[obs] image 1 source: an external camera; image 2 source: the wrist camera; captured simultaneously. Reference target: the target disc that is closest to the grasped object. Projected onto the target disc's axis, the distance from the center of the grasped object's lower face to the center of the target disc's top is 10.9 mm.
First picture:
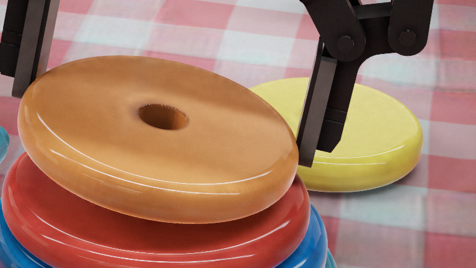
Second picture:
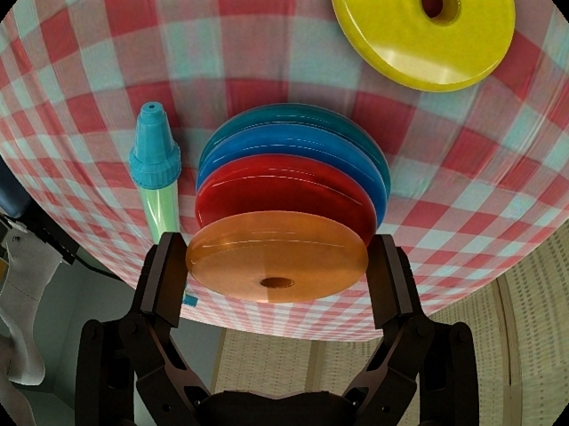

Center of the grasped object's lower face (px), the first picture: (155, 152)
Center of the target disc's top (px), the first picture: (157, 181)
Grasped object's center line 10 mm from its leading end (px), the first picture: (161, 125)
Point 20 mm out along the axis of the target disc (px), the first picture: (161, 125)
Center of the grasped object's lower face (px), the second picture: (276, 259)
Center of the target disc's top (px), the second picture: (282, 239)
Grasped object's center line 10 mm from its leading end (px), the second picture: (276, 277)
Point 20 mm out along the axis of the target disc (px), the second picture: (276, 275)
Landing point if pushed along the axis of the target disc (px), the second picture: (279, 240)
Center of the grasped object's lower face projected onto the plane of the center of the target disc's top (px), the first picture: (153, 183)

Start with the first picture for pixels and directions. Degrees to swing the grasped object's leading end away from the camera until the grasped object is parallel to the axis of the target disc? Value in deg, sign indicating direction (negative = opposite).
-2

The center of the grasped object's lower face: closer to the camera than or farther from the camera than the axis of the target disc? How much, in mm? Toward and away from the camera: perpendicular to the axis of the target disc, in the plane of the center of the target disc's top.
Closer, 1.0 mm

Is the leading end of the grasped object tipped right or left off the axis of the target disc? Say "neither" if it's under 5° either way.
Left

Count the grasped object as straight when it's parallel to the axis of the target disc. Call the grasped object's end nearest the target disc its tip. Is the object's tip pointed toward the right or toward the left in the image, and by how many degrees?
Toward the left, 7°

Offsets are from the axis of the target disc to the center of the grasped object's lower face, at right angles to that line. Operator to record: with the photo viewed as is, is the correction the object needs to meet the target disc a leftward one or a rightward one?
Rightward

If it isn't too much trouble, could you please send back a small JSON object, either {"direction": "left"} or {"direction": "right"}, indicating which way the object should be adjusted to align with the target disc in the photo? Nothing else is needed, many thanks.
{"direction": "right"}
